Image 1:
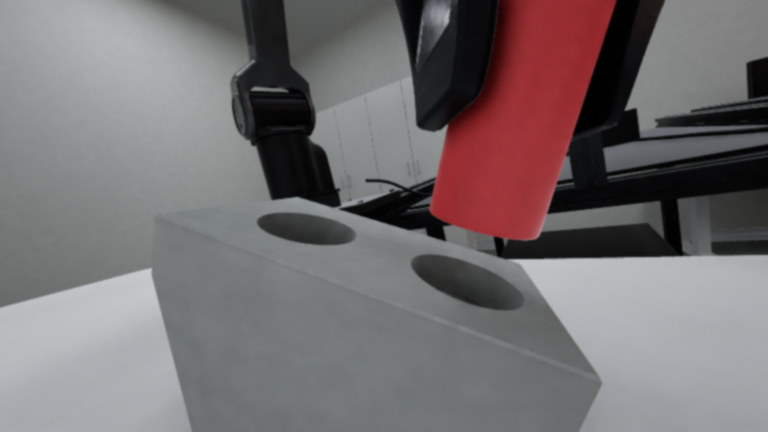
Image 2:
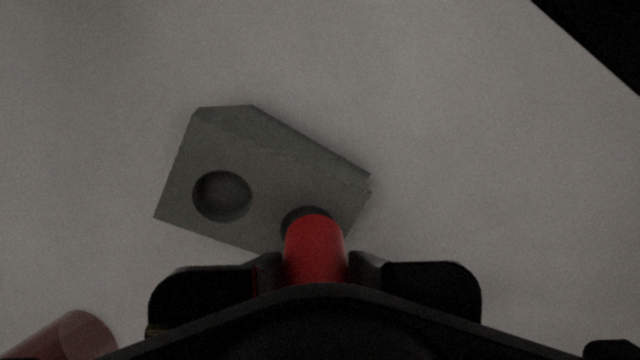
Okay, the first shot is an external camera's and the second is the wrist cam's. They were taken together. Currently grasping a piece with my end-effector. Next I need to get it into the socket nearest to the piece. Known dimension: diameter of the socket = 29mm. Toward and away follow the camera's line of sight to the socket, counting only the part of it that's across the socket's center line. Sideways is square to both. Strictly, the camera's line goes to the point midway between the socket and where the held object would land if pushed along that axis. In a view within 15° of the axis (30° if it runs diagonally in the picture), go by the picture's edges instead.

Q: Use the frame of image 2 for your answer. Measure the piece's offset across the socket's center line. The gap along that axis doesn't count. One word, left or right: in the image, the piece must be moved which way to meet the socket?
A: left
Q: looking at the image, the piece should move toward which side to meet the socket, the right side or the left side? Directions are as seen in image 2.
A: the left side
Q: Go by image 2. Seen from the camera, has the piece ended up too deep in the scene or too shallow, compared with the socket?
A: Too shallow
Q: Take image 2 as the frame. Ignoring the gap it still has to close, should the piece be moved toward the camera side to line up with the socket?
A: No
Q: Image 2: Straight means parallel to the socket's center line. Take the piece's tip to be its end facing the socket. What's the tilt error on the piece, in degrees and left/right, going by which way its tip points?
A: 3.7° right
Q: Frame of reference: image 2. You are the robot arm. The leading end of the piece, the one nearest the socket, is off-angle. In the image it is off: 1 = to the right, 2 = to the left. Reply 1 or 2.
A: 1
